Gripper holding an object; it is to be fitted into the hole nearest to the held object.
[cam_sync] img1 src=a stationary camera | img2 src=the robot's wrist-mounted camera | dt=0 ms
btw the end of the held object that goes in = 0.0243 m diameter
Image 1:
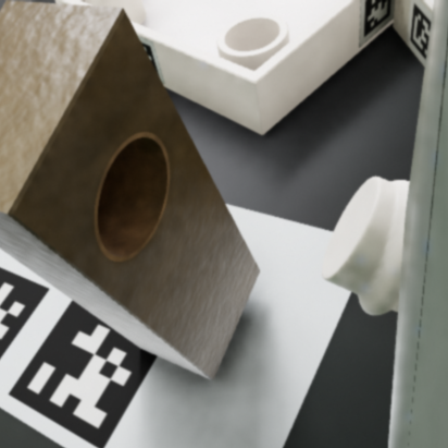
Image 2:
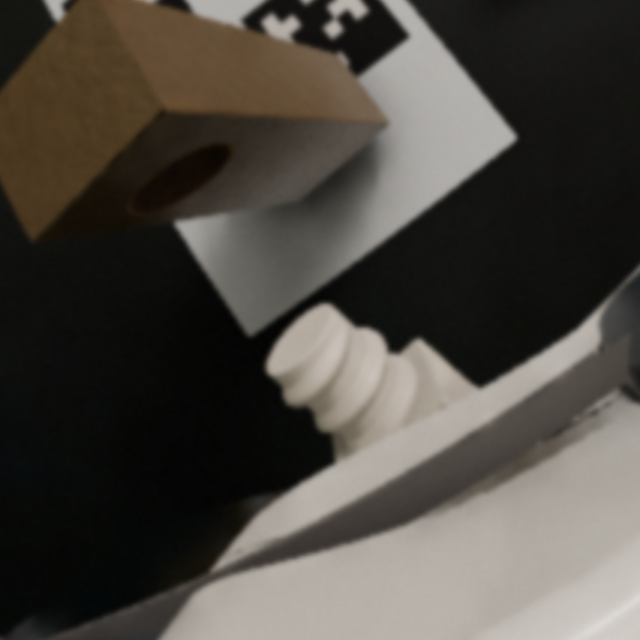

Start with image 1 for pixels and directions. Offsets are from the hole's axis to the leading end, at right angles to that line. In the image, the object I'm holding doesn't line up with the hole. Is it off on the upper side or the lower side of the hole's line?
upper

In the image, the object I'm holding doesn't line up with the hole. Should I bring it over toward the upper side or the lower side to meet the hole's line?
lower

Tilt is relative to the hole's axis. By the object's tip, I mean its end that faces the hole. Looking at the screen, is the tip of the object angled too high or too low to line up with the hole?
Too high

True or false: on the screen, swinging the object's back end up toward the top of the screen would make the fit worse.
False

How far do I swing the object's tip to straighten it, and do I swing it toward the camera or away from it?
24°, away from the camera

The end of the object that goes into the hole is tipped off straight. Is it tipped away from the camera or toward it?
toward

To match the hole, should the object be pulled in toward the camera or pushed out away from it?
Pushed out

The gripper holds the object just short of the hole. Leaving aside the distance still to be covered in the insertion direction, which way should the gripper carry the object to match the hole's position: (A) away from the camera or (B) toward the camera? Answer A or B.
A
